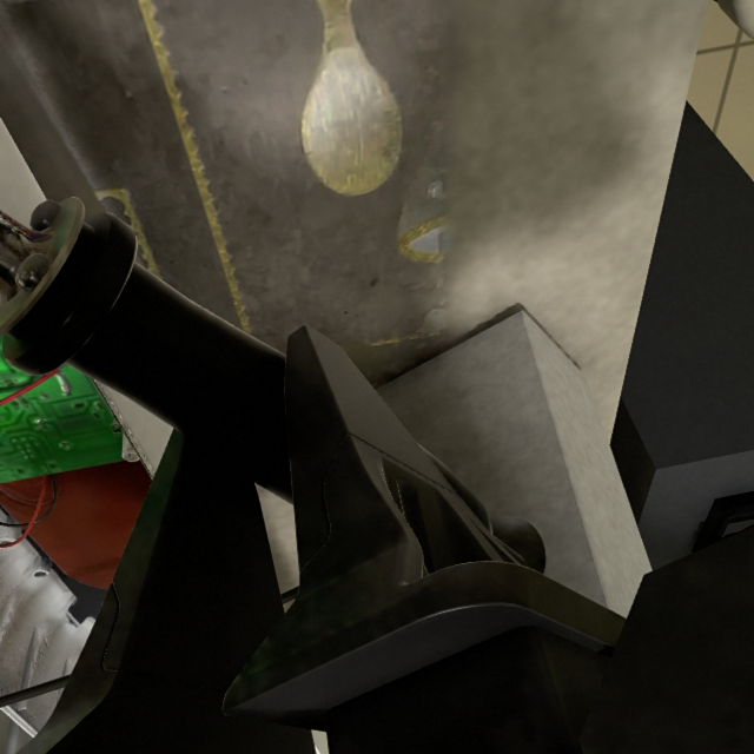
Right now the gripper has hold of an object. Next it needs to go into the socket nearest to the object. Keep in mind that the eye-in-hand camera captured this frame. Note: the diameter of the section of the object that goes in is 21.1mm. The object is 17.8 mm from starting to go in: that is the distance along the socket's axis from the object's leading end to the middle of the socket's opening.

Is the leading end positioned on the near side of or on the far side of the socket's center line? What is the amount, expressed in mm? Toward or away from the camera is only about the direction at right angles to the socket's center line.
near side, 15 mm
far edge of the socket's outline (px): (466, 542)
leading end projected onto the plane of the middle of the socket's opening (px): (545, 587)
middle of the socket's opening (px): (501, 562)
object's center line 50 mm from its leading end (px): (384, 488)

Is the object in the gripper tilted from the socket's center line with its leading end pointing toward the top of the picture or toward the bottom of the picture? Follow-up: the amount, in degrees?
down, 1°
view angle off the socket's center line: 33°

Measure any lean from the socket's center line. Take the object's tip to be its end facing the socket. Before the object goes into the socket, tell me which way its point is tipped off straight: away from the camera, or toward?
Toward

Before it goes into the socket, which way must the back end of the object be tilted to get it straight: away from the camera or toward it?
The back end must be tilted 4° toward the camera.
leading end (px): (512, 568)
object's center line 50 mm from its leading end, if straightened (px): (392, 499)
